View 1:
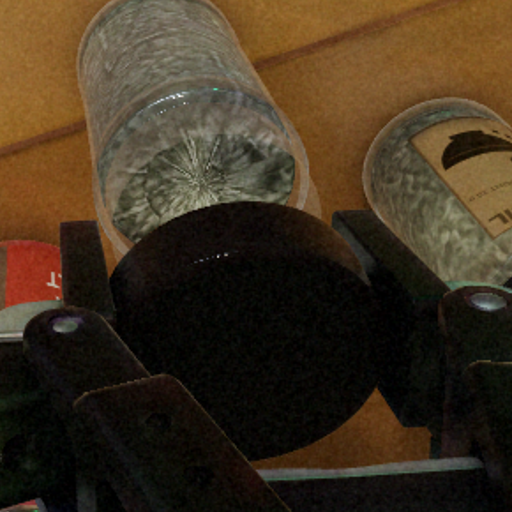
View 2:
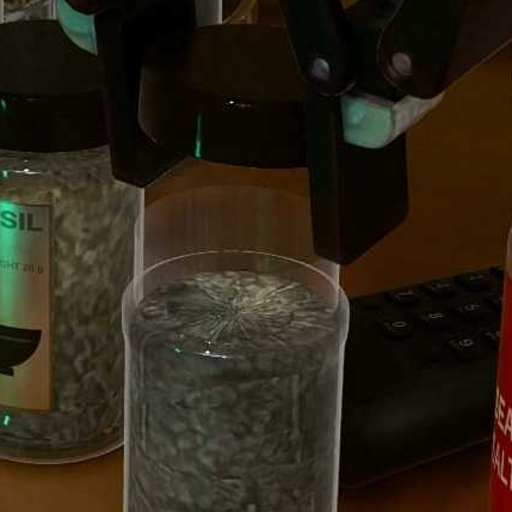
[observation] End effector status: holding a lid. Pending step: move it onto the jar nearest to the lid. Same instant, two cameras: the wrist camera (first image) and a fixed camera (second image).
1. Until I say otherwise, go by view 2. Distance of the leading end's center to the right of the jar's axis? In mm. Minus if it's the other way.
3
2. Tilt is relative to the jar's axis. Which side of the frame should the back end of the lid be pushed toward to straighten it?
Left
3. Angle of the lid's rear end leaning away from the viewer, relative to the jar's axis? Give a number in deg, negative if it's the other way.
3
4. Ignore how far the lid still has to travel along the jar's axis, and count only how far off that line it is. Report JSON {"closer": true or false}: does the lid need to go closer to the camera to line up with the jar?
{"closer": true}
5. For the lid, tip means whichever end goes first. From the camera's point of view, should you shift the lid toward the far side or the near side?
The near side
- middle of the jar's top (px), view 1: [202, 191]
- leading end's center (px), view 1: [232, 311]
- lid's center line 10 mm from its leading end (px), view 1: [244, 352]
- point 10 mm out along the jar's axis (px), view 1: [211, 216]
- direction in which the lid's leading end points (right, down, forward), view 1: [-0.05, -0.47, 0.88]
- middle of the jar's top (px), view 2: [236, 296]
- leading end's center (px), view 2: [255, 125]
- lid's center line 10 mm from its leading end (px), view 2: [259, 75]
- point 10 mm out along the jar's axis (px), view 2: [237, 250]
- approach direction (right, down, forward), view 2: [-0.02, 0.90, 0.44]
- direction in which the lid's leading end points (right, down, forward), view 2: [-0.07, 0.92, 0.39]
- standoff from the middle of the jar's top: 36 mm
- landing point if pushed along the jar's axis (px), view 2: [250, 293]
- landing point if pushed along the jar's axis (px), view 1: [196, 204]
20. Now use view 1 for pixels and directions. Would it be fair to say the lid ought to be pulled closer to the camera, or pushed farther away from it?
pulled
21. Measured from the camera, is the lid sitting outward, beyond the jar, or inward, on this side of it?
Outward
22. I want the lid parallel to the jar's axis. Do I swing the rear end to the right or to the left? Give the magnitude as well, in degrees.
right, 1 degree
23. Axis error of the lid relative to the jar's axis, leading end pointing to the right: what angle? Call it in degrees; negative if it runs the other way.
1
